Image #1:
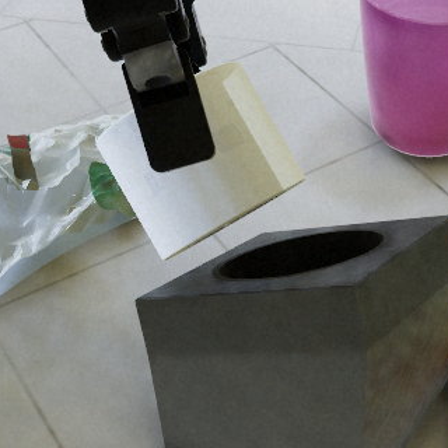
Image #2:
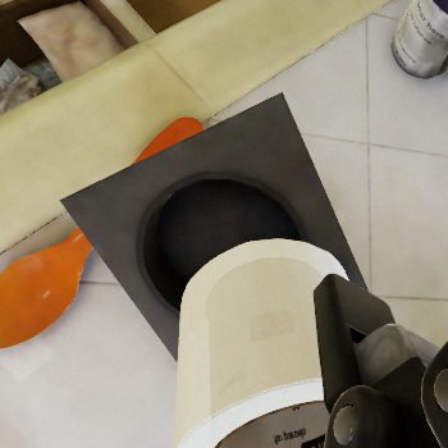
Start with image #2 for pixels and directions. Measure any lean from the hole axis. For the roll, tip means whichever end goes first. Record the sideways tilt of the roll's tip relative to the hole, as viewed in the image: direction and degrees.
Left, 14°

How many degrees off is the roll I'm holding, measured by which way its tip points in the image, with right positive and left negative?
-14°

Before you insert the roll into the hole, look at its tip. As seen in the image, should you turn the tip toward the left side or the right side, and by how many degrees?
The right side, 14 degrees

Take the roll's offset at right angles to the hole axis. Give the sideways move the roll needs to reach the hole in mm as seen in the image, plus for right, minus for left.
-19.1 mm

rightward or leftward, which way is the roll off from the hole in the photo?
rightward

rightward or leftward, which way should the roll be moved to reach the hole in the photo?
leftward

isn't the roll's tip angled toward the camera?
yes

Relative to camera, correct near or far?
Near

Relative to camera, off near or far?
Far

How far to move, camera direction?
7.1 mm toward the camera.
